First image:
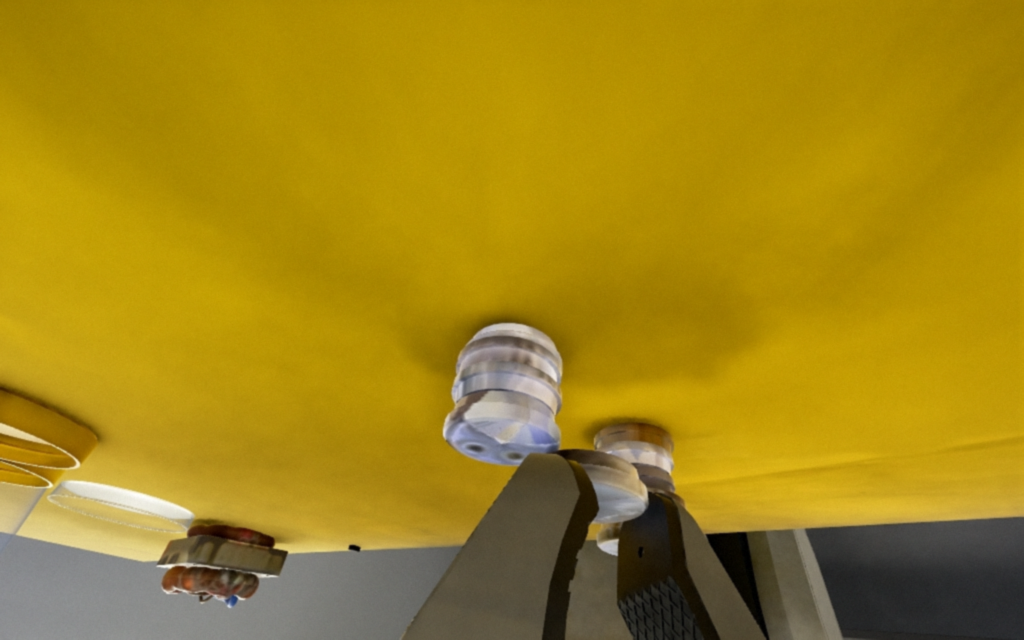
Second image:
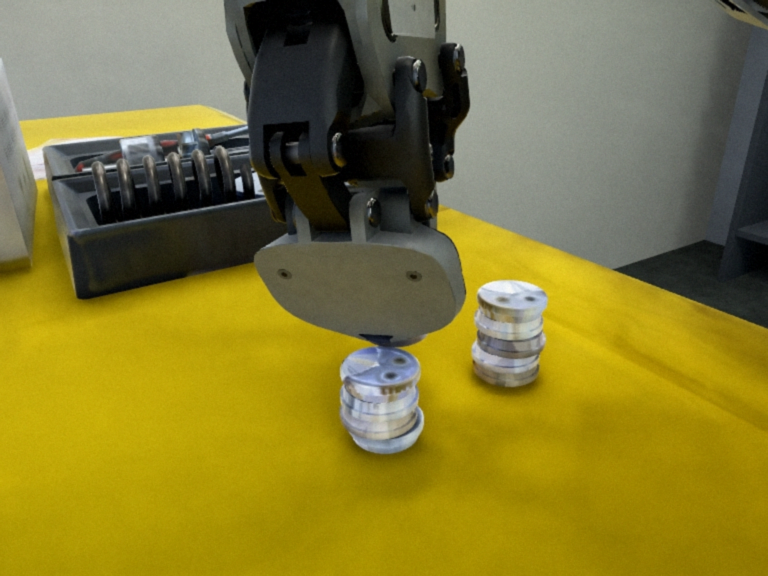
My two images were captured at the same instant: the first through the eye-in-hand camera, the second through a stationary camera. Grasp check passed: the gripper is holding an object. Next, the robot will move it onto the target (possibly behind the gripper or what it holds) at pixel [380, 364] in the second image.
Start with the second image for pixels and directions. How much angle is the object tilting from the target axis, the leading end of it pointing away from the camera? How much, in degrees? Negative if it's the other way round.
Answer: 0
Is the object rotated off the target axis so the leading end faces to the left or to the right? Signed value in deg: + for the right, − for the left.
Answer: 1
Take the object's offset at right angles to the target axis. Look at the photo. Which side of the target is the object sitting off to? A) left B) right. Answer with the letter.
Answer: B
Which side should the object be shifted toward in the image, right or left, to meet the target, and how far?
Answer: Left, 5.4 mm
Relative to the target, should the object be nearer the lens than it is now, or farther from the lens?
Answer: Nearer
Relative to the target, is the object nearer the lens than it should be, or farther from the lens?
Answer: Farther
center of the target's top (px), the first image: (500, 444)
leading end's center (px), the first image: (582, 472)
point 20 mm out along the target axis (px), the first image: (486, 548)
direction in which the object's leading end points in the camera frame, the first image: [0.12, -0.72, 0.68]
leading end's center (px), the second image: (395, 330)
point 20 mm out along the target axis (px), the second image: (378, 309)
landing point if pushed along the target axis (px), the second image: (395, 337)
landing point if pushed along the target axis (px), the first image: (582, 460)
